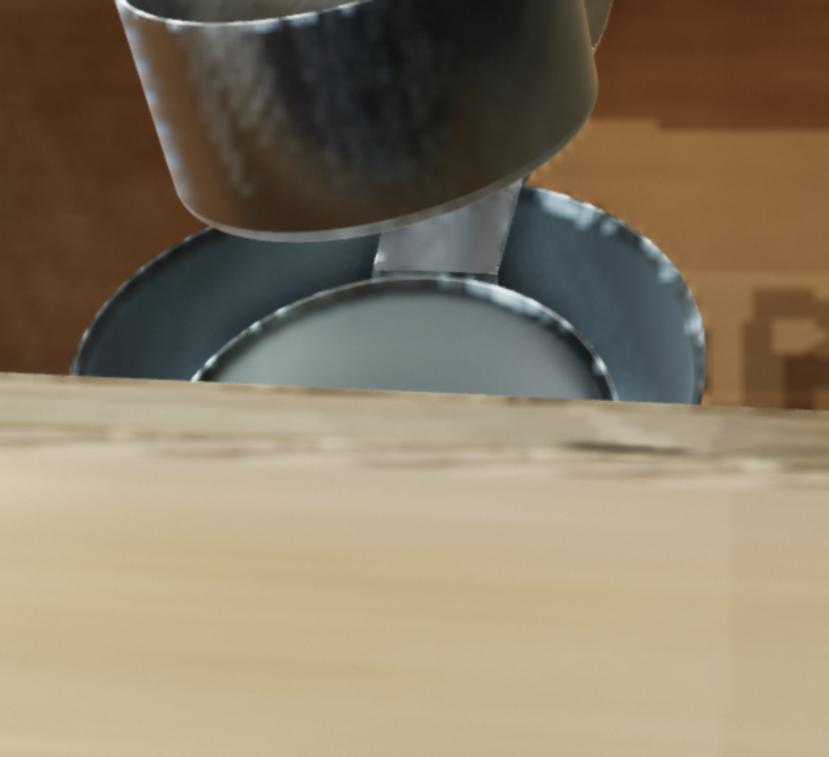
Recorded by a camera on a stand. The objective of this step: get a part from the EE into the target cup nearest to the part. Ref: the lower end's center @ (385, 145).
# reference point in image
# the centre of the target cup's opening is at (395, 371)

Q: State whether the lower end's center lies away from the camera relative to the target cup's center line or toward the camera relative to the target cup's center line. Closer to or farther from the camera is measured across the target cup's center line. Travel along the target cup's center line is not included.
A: toward
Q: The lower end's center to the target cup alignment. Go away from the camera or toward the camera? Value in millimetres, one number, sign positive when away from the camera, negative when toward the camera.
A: 6
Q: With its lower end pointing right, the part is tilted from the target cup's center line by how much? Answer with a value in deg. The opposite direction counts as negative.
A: 8
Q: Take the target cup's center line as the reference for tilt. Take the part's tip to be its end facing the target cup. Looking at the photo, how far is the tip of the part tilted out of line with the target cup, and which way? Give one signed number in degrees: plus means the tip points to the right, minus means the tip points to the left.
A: 8°
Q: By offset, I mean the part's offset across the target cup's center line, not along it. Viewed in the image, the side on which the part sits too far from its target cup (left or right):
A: Right
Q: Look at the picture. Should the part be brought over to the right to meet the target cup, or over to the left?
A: left
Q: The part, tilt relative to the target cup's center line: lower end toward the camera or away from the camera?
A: toward
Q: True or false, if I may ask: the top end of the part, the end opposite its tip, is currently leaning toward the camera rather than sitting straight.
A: False
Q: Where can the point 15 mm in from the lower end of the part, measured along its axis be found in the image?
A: (358, 35)
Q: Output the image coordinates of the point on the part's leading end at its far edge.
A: (383, 60)
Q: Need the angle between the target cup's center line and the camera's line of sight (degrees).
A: 51 deg
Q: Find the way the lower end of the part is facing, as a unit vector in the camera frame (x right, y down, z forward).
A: [0.23, 0.86, 0.47]
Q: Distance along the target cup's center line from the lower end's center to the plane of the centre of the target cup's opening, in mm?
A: 40 mm
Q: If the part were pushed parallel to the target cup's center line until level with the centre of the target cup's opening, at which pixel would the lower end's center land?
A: (407, 399)
